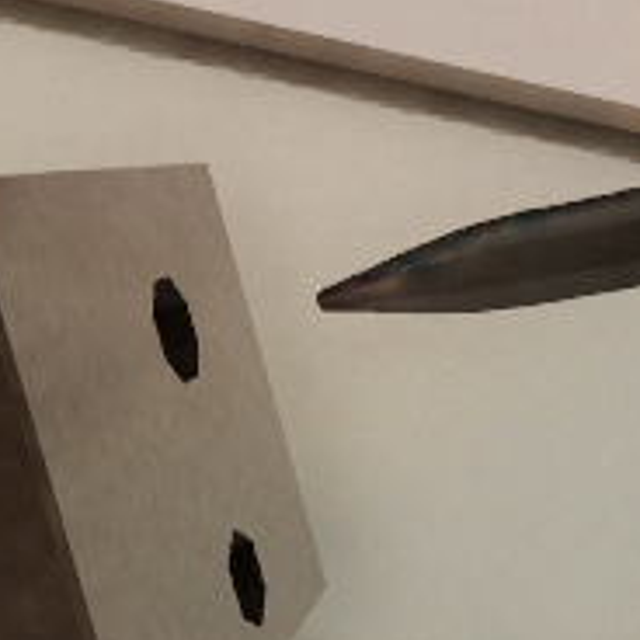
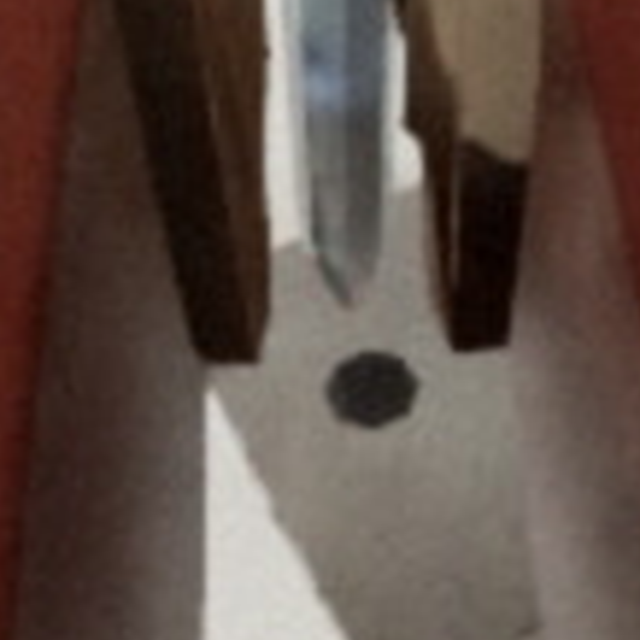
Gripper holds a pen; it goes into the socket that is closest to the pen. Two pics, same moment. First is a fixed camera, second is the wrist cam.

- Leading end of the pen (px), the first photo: [318, 301]
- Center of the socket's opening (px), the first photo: [176, 329]
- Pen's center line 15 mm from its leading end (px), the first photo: [491, 265]
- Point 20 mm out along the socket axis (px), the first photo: [410, 266]
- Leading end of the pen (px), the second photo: [351, 304]
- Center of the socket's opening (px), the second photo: [371, 389]
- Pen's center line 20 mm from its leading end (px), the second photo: [343, 199]
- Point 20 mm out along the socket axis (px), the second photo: [340, 276]
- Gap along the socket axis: 11.4 mm
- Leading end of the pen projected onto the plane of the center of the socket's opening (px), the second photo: [368, 366]
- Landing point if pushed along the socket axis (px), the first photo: [189, 336]
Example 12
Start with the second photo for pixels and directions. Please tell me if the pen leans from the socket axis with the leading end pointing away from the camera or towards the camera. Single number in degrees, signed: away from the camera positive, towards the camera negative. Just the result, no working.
10
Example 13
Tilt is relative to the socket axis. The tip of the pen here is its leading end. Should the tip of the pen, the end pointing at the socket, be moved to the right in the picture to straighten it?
Yes
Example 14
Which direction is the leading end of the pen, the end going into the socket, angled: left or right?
left
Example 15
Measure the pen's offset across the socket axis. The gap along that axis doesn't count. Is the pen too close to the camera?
No.
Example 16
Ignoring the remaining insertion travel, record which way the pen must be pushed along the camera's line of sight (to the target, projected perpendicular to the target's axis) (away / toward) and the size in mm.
Toward, 2.8 mm
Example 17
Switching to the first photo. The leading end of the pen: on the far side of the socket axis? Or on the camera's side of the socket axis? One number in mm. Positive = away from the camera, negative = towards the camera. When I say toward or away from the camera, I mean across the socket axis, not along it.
2.7
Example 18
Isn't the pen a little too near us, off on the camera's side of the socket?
No
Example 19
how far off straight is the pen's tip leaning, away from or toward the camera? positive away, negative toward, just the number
+10°
